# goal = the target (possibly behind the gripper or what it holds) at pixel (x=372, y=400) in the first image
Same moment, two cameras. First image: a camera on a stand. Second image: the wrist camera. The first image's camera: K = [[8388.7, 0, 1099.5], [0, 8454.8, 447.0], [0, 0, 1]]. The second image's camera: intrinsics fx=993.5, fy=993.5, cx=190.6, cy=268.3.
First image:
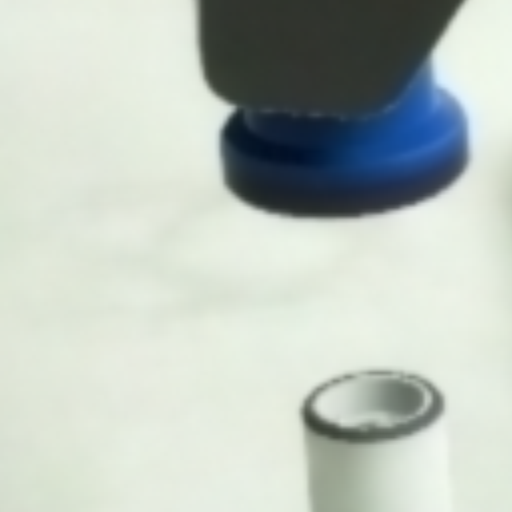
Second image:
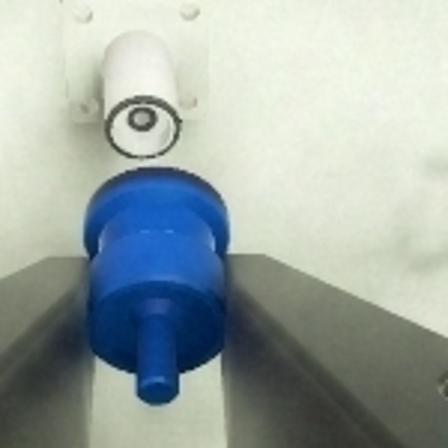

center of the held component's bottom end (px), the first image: (347, 173)
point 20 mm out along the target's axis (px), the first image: (348, 88)
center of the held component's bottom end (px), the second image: (156, 220)
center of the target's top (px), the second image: (143, 130)
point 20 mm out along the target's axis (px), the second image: (153, 250)
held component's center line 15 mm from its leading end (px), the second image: (157, 331)
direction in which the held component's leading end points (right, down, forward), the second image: [-0.03, -0.68, 0.73]
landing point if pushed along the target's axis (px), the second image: (148, 134)
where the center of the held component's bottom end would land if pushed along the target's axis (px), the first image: (365, 406)
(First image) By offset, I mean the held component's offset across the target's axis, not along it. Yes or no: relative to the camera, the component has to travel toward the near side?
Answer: No
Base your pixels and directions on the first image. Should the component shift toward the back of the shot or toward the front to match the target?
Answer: Toward the back
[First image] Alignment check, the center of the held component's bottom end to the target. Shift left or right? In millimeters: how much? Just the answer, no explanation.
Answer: 0 mm
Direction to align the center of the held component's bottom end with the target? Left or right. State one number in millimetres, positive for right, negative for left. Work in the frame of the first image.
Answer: 0
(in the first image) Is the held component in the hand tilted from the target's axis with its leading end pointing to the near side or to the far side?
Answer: near side
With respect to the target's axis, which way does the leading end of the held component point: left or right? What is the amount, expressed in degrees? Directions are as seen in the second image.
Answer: 3.2° right
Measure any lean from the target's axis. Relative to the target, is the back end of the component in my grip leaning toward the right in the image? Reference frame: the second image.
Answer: No
